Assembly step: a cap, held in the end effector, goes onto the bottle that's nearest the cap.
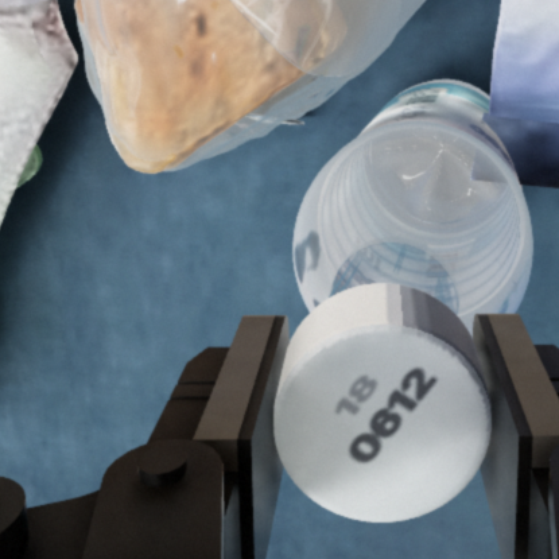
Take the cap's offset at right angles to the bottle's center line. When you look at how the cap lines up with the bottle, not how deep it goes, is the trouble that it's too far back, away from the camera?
No

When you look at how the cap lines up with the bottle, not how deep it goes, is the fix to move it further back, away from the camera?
Yes

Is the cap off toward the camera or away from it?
toward

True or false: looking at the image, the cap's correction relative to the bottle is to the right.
False

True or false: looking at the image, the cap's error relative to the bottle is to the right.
True

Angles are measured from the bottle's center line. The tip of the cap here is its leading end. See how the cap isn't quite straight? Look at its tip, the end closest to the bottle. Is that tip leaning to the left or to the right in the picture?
Left

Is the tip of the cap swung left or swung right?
It's swung left.
